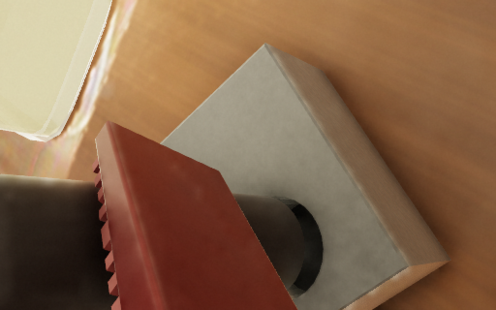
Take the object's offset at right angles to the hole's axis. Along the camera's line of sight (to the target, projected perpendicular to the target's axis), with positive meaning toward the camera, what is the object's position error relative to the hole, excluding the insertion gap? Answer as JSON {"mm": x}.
{"mm": -2.2}
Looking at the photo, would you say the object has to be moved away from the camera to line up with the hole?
No
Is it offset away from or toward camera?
Away
